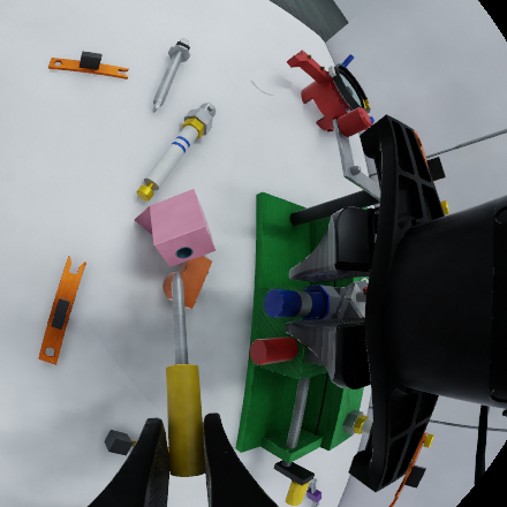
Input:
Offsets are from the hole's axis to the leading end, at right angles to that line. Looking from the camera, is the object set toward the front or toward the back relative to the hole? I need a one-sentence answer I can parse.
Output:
It is set toward the back.
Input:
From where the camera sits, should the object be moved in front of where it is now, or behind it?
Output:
in front
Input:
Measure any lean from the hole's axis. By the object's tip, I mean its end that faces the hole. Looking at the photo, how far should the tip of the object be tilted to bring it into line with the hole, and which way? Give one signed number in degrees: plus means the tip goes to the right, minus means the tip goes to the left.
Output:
-5.9°
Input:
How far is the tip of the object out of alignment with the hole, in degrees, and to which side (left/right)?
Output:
5.9 degrees, right
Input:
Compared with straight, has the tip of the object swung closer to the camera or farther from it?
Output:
closer
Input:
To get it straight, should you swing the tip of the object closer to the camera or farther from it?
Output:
farther
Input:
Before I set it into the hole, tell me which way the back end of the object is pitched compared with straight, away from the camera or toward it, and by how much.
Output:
Away from the camera by 3.2°
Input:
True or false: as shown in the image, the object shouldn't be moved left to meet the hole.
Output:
True
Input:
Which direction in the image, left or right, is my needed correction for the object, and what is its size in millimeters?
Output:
Right, 6.1 mm
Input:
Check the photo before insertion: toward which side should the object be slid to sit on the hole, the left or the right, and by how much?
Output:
The right, 6.1 mm
